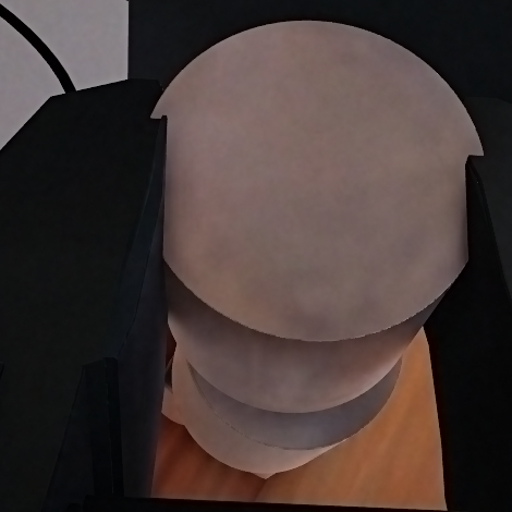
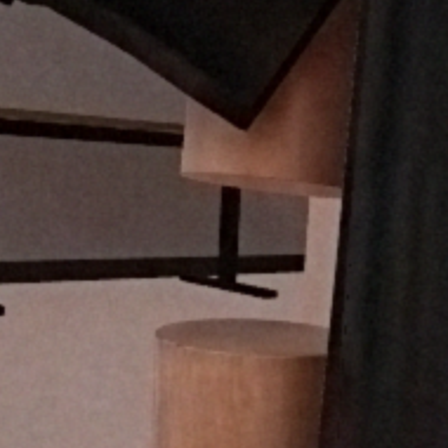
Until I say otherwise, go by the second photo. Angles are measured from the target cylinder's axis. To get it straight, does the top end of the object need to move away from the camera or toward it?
Toward
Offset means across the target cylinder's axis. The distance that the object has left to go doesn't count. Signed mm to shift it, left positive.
2.1 mm
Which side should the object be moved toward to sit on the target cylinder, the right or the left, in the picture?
left
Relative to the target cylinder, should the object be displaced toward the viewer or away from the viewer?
Toward the viewer
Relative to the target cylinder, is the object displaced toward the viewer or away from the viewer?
Away from the viewer
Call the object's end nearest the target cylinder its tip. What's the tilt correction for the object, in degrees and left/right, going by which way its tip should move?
3.0° right
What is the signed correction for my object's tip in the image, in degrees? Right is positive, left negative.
3.0°
